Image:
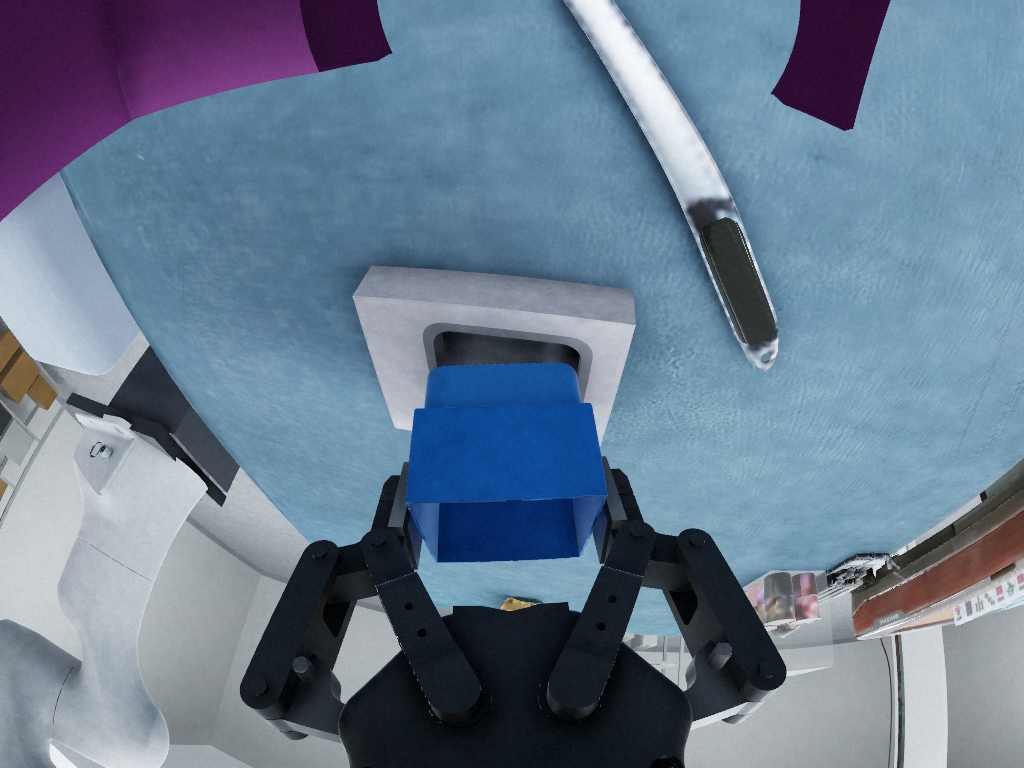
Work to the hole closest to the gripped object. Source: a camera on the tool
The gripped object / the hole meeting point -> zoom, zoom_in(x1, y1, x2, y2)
zoom_in(380, 250, 680, 550)
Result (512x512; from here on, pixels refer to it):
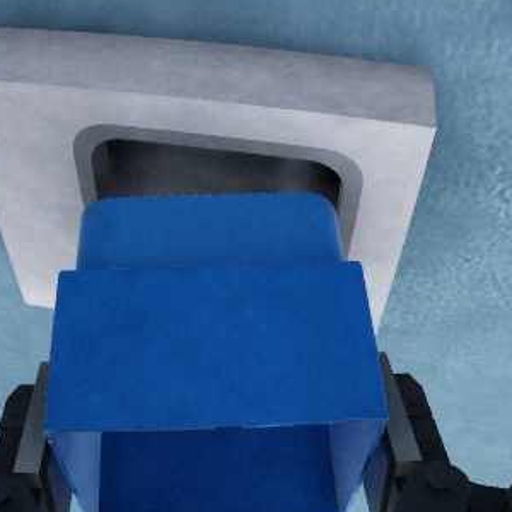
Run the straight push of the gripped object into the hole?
Not yet. Tilt the gripped object's tail end 11 degrees left, pivoting on its leading end. Move the gripped object 1 mm left and 3 mm to the near side. Then slide it straight in.
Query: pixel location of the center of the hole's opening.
[215, 233]
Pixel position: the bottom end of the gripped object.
[209, 273]
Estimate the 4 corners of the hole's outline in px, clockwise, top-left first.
[86, 135], [348, 165], [320, 314], [113, 286]
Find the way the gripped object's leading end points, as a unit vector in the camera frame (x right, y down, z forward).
[-0.04, -0.76, 0.64]
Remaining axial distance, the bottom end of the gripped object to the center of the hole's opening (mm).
10 mm
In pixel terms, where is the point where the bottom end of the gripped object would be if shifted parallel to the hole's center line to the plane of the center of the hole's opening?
[216, 240]
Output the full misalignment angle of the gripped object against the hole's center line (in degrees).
11 degrees
